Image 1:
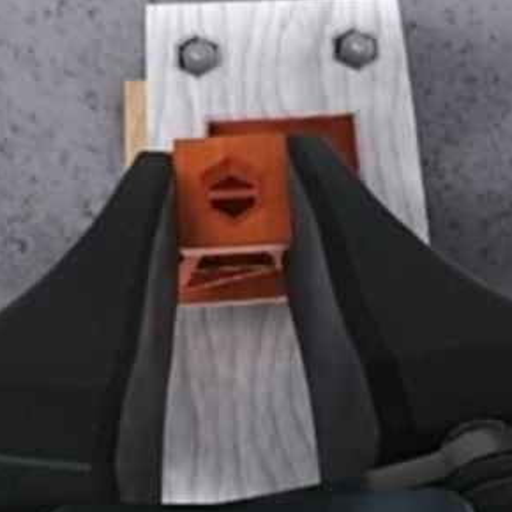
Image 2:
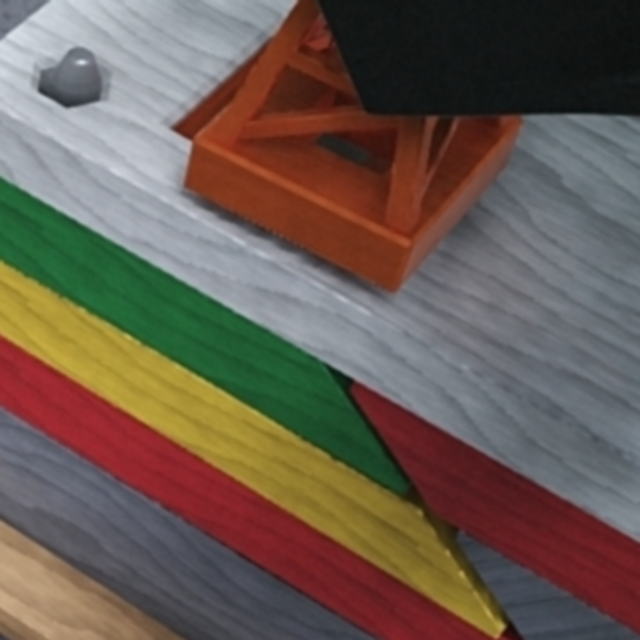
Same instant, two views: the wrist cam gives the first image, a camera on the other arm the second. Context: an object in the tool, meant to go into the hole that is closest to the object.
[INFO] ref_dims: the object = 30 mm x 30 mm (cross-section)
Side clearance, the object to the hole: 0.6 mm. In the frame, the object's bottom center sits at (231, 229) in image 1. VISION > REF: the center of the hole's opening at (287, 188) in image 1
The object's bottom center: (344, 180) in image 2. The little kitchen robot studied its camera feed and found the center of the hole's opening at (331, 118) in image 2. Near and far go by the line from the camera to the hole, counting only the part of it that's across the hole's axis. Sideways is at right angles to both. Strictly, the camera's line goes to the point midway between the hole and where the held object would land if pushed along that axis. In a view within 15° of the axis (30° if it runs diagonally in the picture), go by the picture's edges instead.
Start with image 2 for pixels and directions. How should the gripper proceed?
Move the object 4.0 mm left and 13.7 mm away from the camera. Then guide it straight in.

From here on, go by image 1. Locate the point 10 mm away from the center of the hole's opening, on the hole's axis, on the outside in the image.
(291, 180)

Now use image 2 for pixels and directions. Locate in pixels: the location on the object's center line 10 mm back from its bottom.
(364, 114)

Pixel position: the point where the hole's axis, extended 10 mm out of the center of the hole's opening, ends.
(352, 54)

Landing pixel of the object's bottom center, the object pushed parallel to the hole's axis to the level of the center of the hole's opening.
(339, 192)

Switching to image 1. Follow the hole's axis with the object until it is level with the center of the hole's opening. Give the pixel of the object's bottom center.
(231, 230)

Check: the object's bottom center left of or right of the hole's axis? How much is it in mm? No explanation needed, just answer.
Left, 11.3 mm
